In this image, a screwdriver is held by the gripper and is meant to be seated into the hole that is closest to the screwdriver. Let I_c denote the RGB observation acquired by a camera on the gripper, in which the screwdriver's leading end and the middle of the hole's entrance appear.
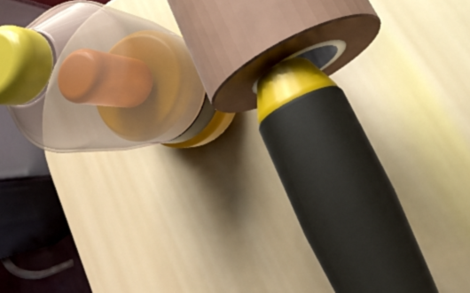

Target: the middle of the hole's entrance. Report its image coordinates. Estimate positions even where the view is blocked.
(300, 68)

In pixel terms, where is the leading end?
(279, 66)

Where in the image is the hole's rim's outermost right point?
(338, 48)

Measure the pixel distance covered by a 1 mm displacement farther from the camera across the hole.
1.0

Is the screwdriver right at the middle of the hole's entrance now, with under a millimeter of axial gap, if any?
Yes

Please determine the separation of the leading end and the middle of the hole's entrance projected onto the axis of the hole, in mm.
0.6 mm

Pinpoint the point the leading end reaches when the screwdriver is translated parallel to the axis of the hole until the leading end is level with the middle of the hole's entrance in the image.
(278, 64)

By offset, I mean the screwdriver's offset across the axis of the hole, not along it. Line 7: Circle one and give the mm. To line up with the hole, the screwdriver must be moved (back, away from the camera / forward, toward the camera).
Back, away from the camera, 12.5 mm

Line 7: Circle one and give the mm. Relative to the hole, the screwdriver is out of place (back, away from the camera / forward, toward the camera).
Forward, toward the camera, 12.5 mm

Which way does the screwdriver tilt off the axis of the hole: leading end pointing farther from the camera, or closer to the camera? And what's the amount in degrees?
0°

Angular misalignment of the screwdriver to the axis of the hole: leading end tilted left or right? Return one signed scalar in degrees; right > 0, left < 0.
1

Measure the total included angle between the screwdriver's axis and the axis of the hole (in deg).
1°
